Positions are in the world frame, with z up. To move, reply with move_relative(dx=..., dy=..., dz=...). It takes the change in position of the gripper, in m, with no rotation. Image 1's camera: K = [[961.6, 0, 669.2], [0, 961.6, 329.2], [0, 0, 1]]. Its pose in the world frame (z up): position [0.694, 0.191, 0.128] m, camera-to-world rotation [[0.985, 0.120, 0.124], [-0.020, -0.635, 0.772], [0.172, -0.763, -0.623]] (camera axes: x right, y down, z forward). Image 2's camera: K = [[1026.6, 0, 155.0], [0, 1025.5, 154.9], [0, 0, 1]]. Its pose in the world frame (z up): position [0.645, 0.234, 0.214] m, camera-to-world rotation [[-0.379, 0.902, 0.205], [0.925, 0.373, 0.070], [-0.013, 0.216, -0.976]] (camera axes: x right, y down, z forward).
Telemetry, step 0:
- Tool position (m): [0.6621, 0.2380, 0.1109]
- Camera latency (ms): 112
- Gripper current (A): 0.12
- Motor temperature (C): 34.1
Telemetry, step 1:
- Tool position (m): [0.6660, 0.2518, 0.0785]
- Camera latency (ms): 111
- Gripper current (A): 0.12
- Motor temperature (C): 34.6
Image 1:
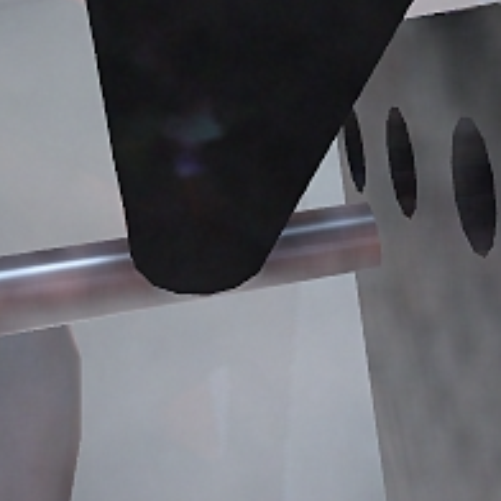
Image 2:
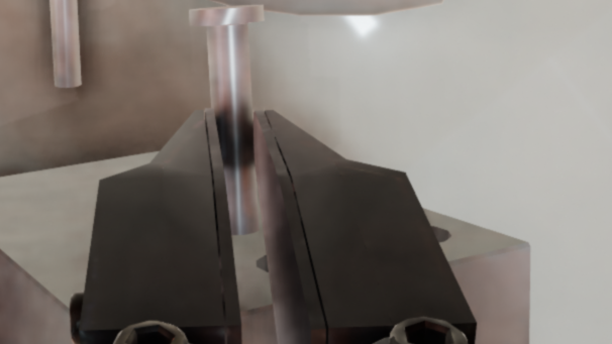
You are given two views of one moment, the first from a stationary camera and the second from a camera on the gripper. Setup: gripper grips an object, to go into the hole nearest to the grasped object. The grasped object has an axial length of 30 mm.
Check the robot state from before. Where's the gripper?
[0.6660, 0.2518, 0.0785]
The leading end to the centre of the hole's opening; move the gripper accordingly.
move_relative(dx=0.0008, dy=0.0080, dz=0.0024)
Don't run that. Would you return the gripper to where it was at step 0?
move_relative(dx=-0.0039, dy=-0.0138, dz=0.0324)
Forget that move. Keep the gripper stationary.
move_relative(dx=0.0000, dy=0.0000, dz=0.0000)
